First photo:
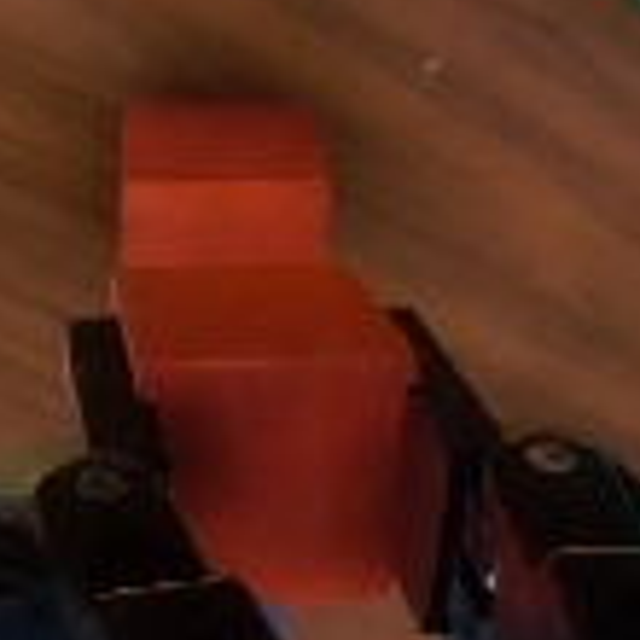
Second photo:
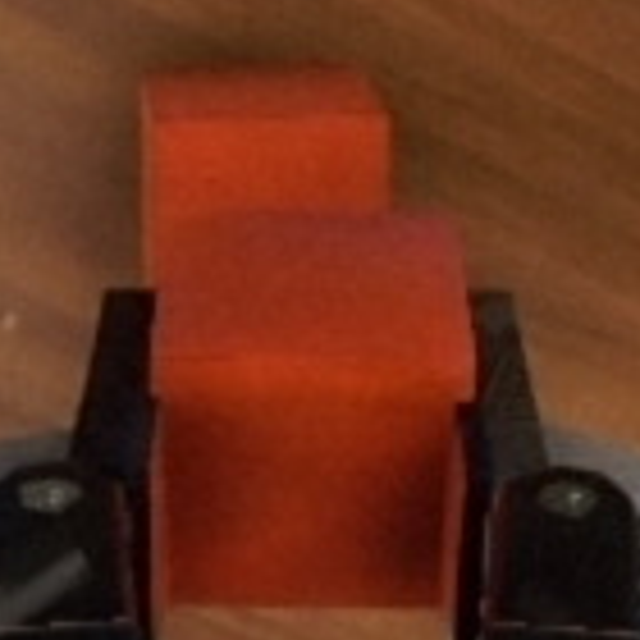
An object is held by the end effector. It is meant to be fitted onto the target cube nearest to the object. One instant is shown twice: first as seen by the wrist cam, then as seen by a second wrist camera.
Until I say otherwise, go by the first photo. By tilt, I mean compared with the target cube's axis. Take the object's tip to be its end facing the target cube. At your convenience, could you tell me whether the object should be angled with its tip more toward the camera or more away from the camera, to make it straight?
Toward
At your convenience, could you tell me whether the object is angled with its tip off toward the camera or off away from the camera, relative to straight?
Away
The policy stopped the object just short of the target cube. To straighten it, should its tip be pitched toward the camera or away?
Its tip should be pitched toward the camera.
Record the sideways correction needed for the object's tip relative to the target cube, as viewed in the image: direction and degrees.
Right, 9°
